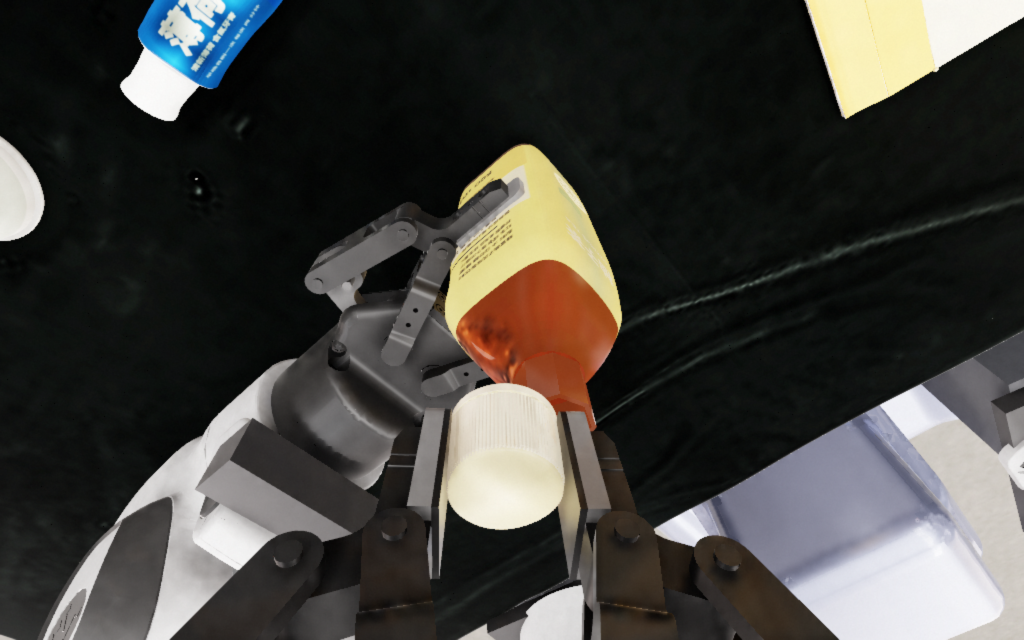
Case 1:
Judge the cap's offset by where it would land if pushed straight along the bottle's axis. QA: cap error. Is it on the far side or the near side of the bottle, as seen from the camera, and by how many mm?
Near side, 6.6 mm

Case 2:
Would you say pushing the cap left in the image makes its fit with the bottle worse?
Yes

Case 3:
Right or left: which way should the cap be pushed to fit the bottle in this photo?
It should be pushed to the right.
